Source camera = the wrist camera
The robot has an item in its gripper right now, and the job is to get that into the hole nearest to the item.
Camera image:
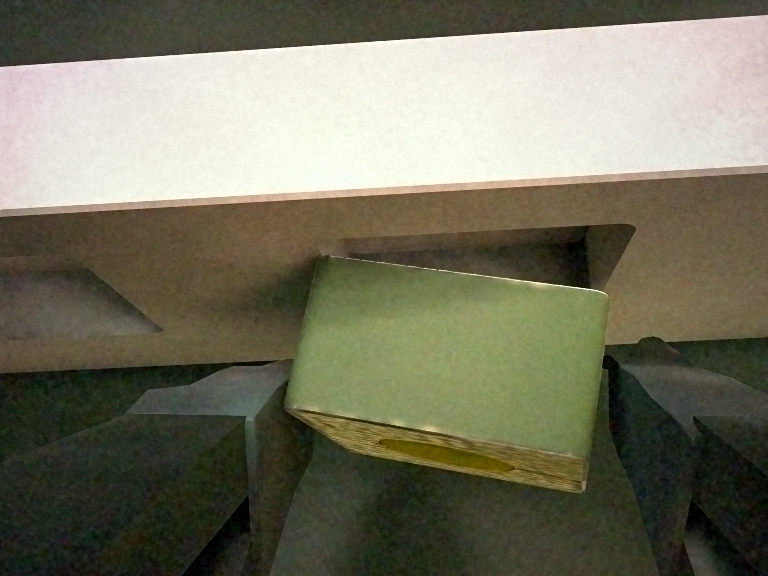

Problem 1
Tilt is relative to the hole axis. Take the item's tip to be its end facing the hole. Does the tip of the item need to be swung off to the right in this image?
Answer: No.

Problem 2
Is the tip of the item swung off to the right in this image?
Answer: Yes.

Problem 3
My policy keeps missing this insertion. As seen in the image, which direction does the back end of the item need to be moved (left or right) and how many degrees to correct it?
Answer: Right, 14 degrees
